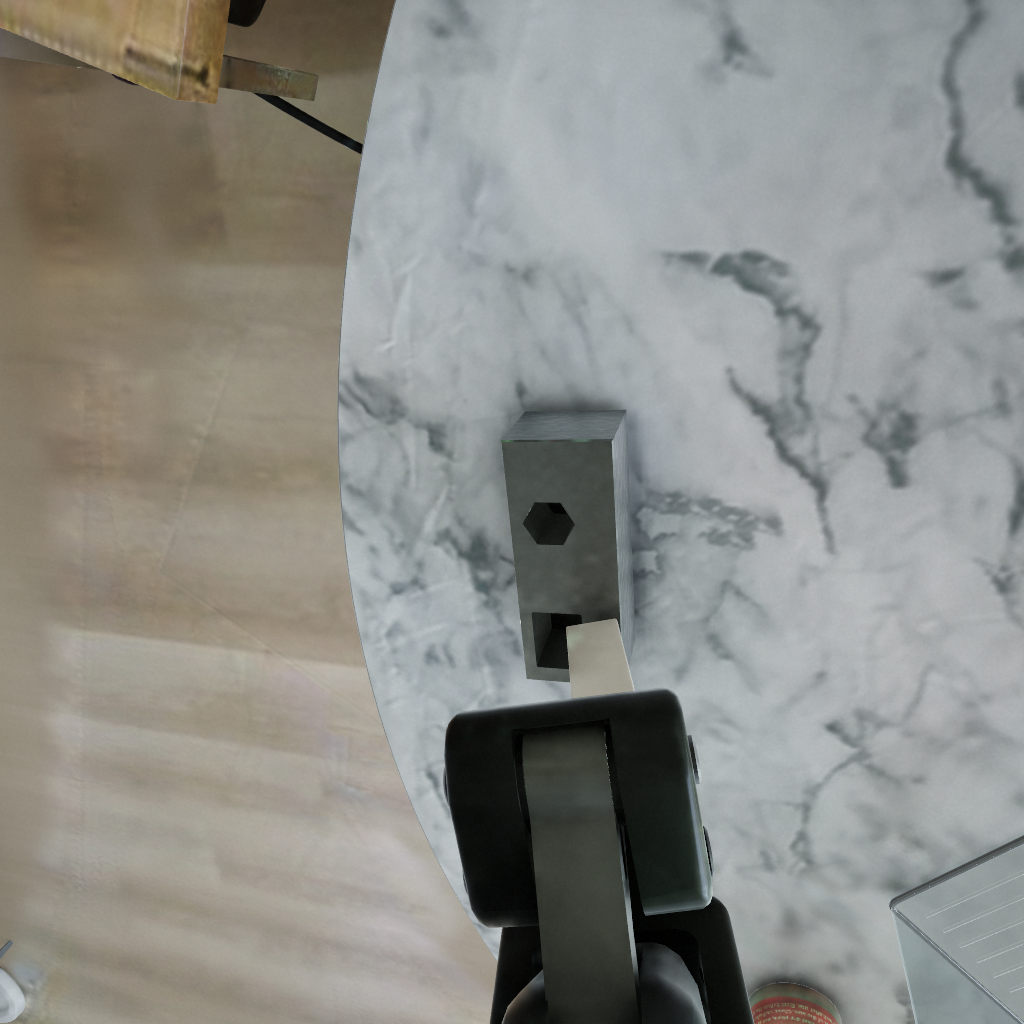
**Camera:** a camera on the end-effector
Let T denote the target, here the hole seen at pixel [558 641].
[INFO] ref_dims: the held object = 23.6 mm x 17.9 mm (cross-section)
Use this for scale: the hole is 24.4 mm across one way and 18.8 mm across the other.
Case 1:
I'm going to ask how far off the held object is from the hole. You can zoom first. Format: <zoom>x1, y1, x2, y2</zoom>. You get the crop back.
<zoom>510, 520, 770, 780</zoom>
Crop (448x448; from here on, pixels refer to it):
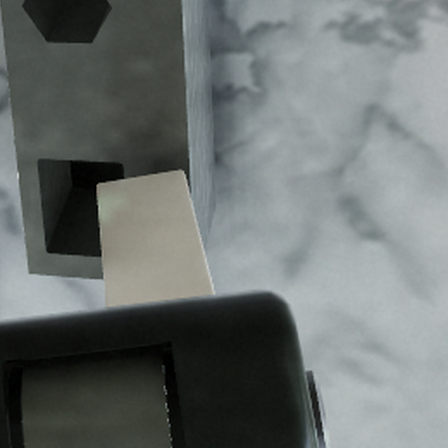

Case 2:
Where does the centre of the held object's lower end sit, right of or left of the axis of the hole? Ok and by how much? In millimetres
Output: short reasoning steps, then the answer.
Leading end at [149, 229], hole at [83, 209]
Gap along the axis ≈ 12.3 mm
Pushed straight in, it lands at [158, 196]
Its miss has a component of 67.2 px right
Scale that way ≈ 4.7 px/mm
Offset = 67.2 / 4.7 = 14.3 mm
Final answer: Right, 14.3 mm

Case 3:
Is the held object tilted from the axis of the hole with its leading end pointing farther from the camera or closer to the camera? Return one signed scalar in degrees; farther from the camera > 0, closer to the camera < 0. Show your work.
Leading end at [149, 229]
30 mm back along its center line: [159, 293]
If it were straight, that would be at [122, 320]
The difference has a component of 33.9 px closer to the camera
At about 4.34 px/mm, that's 33.9 / 4.34 = 7.8 mm
Its rear end leans asin(7.8 / 30) = 15° that way, so its leading end points farther from the camera
Final answer: 15

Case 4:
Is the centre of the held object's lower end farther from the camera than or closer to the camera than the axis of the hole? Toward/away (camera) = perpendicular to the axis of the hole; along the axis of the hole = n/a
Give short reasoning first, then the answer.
Leading end at [149, 229], hole at [83, 209]
Gap along the axis ≈ 12.3 mm
Pushed straight in, it lands at [158, 196]
Its miss has a component of 37.0 px closer to the camera
Scale that way ≈ 3.86 px/mm
Offset = 37.0 / 3.86 = 9.6 mm
Final answer: Closer

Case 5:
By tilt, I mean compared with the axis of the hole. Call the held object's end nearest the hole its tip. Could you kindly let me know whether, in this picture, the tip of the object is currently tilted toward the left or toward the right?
The tip is tilted toward the left.

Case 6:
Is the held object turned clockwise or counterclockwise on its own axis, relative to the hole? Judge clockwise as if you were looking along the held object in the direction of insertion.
Counterclockwise

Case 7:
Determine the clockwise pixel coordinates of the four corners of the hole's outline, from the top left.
[36, 158], [122, 163], [129, 259], [46, 253]

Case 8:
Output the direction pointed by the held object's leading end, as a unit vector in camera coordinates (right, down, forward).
[0.04, -0.21, 0.98]

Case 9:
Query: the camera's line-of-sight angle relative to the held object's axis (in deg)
23 degrees
